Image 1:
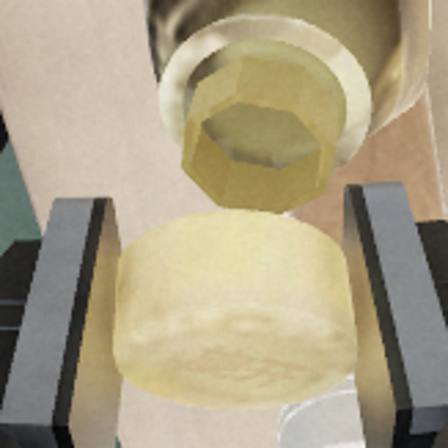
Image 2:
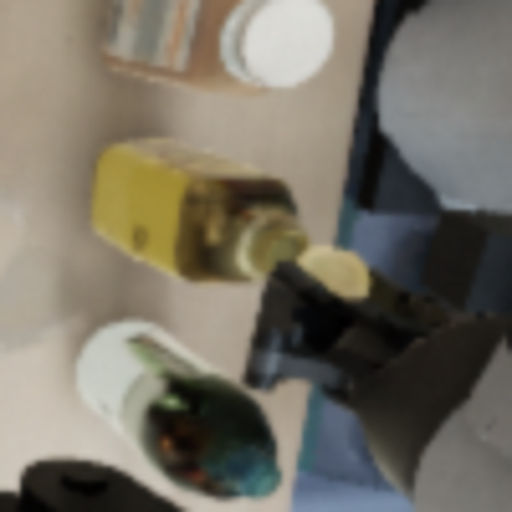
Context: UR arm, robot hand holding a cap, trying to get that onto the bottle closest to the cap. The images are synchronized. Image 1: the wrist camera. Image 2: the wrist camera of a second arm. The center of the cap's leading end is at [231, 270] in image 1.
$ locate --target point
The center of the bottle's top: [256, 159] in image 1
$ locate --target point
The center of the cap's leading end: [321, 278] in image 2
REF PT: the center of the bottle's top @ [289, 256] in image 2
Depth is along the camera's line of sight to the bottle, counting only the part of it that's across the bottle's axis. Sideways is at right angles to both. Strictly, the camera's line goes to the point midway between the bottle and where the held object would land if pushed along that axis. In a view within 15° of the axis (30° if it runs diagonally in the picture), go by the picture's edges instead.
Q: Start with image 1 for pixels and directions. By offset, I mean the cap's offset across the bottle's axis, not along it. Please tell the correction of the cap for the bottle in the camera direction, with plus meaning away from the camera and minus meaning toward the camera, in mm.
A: +3.3 mm
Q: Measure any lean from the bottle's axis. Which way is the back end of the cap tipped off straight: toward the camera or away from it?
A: The back end is tipped away from the camera.
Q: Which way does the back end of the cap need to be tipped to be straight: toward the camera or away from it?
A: The back end needs to be tipped toward the camera.
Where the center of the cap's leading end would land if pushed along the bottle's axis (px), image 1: [257, 142]
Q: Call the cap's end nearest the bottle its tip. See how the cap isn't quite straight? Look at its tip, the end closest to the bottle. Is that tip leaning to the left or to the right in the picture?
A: Left
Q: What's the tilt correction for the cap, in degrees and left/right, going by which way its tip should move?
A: 10° right
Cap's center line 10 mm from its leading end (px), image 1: [232, 339]
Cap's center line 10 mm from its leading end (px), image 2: [333, 280]
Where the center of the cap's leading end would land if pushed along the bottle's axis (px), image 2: [287, 262]
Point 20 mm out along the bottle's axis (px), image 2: [314, 267]
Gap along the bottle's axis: 26.9 mm
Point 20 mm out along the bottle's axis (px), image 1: [238, 250]
